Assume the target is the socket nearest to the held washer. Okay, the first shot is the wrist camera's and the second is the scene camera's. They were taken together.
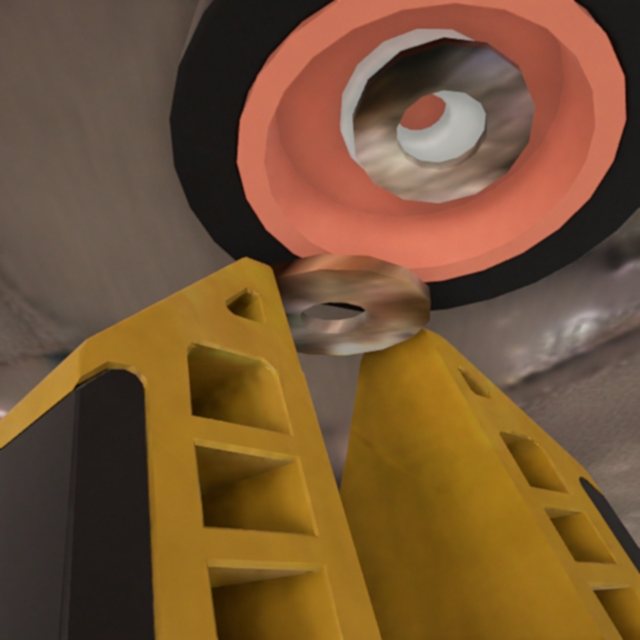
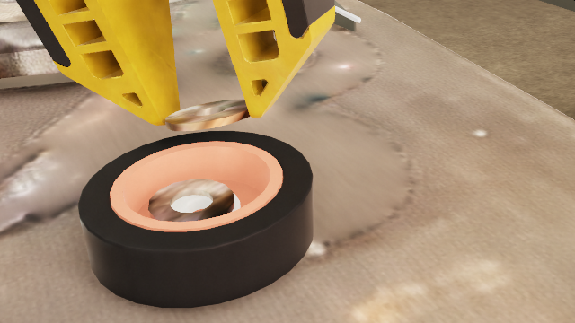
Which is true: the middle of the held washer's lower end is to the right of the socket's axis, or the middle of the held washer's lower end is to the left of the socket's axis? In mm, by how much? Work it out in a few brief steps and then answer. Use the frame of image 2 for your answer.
Leading end at (211, 117), socket at (197, 180)
Gap along the axis ≈ 10.1 mm
Pushed straight in, it lands at (214, 145)
Its miss has a component of 21.0 px right
Scale that way ≈ 3.16 px/mm
Offset = 21.0 / 3.16 = 6.6 mm
=> right, 6.6 mm
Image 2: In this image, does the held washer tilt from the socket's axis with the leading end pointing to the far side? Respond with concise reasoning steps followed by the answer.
If it were straight, the held washer would be seen about 65° from end-on
It's seen about 78° from end-on
Its tail end leans 78 - 65 = 13° to the far side, so its leading end points to the near side
=> no
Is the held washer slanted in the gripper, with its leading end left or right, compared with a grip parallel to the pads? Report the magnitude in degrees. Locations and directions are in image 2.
Unclear from this view: probably between 31° left and 5° right. A closer look or another angle would help.
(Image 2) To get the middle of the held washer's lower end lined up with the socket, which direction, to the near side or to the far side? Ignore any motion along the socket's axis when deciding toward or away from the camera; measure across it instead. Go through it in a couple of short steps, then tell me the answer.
Image 2: leading end at (211, 117), socket at (197, 180)
Image 1: leading end at (334, 304), socket at (424, 162)
Let g be the gap along the axis, d the offset away from image 2's camera, and s the offset to the right in image 2
s ≈ 6.6 mm
In image 2 it looks 19.7 mm out along the axis: 0.86 g + 0.51 d - 0.01 s = 19.7
In image 1 it looks -17.4 mm across the axis (right is positive): -0.53 d - 0.84 s = -17.4
Solving: g = 9.7 mm, d = 22.4 mm
=> near side
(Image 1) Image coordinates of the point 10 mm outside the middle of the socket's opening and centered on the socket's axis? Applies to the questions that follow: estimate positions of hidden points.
(432, 207)
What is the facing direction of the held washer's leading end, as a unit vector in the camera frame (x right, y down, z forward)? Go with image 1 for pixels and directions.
[-0.02, -0.90, 0.43]
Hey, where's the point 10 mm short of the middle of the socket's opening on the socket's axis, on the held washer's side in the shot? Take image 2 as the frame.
(193, 151)
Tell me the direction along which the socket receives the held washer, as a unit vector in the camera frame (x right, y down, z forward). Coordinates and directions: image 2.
[0.04, 0.87, 0.49]
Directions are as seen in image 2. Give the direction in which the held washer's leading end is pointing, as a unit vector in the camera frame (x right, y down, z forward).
[0.17, 0.94, 0.29]
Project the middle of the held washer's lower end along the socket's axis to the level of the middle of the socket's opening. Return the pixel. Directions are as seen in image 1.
(333, 259)
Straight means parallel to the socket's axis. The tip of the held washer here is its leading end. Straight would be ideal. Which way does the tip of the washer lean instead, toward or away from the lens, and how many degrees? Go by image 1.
Toward the lens, 14°
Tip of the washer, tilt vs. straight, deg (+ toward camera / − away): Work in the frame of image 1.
14°
